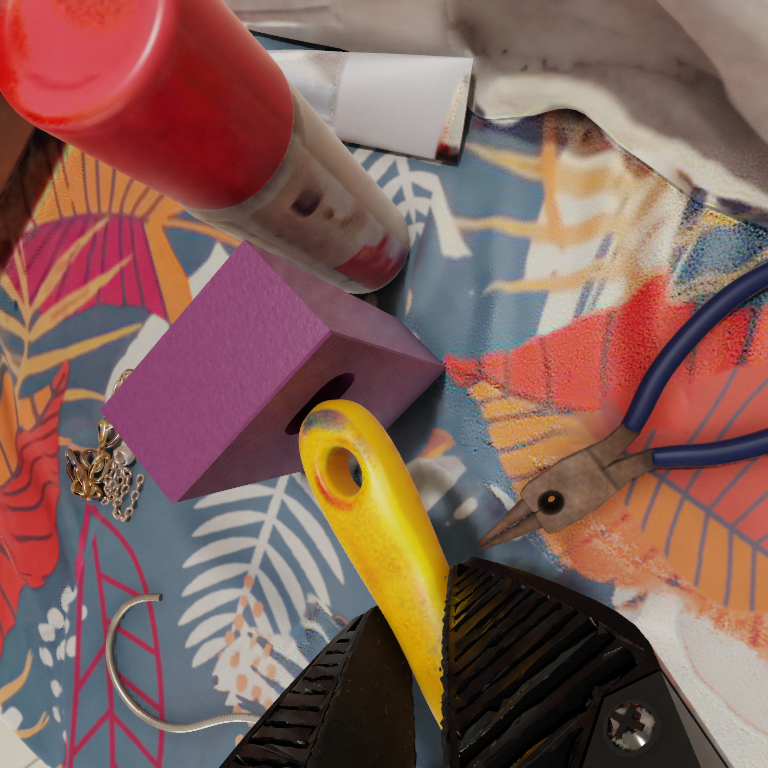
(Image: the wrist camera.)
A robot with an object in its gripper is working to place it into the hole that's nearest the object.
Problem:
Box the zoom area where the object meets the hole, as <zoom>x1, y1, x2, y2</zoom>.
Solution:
<zoom>180, 260, 610, 690</zoom>
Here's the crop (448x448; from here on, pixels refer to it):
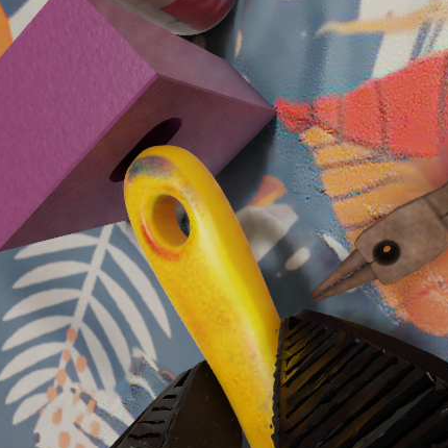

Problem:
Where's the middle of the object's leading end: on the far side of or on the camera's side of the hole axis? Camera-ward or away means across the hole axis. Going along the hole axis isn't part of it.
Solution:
Camera's side

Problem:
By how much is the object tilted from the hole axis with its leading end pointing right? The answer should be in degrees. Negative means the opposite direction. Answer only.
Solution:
14.6

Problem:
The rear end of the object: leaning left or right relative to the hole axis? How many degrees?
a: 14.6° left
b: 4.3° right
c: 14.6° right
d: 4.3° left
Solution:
a

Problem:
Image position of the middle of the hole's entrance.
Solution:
(146, 150)

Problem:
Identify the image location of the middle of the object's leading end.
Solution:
(147, 148)

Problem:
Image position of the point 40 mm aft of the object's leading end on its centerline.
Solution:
(238, 331)

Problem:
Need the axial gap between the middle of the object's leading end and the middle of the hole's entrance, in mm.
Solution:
2.8 mm

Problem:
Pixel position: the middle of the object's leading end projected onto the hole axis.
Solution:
(154, 159)

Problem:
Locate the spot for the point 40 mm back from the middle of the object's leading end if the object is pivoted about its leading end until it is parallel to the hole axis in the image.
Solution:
(282, 299)

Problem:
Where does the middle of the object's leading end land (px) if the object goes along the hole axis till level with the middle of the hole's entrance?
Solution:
(138, 139)
